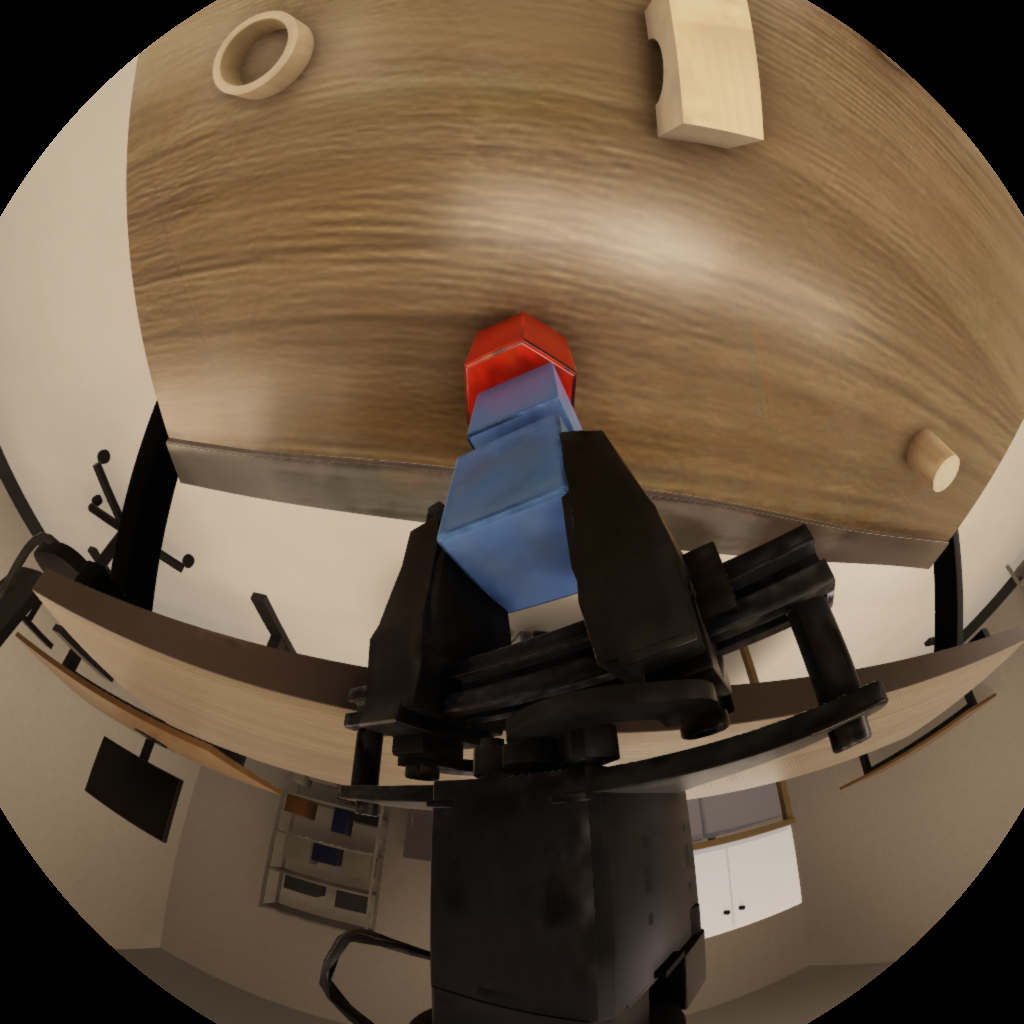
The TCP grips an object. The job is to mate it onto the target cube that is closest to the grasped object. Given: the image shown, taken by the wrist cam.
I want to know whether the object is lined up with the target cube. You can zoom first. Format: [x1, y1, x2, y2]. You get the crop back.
[380, 330, 660, 610]
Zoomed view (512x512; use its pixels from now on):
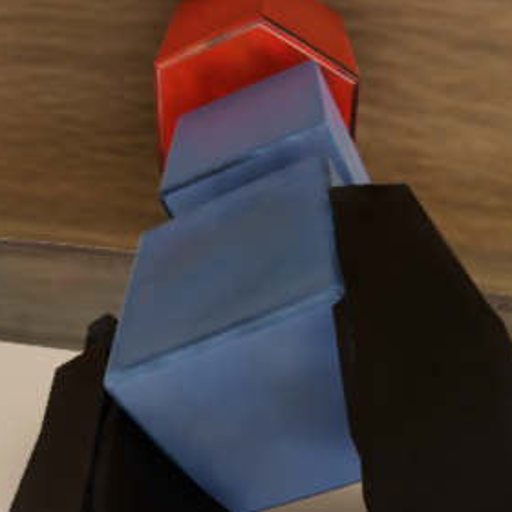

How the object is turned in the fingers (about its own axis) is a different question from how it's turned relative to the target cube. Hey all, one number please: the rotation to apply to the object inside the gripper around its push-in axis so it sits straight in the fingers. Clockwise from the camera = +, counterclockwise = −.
-7°

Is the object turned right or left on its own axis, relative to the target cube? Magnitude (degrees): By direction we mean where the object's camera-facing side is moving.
left, 3°

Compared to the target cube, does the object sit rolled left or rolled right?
left

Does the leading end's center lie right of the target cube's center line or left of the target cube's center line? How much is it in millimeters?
0 mm

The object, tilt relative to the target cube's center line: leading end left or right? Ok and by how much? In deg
right, 1°

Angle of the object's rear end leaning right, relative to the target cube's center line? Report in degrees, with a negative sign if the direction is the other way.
-1

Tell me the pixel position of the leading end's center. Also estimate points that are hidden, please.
(276,273)

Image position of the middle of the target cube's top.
(279,237)

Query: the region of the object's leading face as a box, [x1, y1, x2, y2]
[135, 149, 407, 372]

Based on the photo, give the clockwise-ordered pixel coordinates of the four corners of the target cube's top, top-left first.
(151,194), (327,121), (397,279), (239,334)

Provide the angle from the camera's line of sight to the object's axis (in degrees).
36°

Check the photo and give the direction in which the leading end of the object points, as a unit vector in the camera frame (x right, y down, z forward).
[0.04, -0.65, 0.76]

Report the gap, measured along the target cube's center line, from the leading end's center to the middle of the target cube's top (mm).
9 mm

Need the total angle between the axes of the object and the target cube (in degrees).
1°
